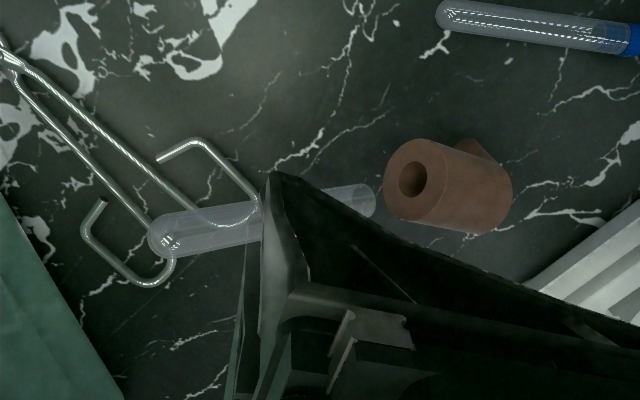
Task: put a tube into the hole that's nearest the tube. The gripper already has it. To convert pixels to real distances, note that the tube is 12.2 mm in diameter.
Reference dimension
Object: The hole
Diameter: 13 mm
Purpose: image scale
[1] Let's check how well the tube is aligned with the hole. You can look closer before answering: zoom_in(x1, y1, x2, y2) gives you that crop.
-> zoom_in(340, 130, 480, 270)
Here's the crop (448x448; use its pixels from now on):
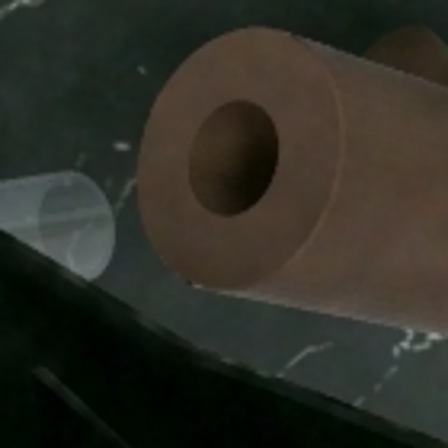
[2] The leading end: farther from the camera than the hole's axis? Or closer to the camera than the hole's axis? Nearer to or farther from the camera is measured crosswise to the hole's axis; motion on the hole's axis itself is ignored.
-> farther
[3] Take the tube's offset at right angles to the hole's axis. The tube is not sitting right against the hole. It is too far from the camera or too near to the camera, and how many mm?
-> Too far from the camera, by 6.3 mm.
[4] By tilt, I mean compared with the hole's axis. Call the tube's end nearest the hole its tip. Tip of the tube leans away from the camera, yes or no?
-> Yes
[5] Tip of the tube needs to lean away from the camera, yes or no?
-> No
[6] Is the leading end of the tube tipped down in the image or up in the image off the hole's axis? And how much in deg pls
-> 15° up
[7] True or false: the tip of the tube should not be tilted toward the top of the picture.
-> True
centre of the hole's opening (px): (232, 158)
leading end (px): (73, 226)
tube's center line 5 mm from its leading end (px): (40, 232)
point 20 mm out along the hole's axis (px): (103, 123)
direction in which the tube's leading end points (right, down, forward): [0.75, -0.13, 0.65]
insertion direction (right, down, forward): [0.77, 0.15, 0.62]
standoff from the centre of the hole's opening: 14.9 mm
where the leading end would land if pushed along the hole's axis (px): (168, 246)
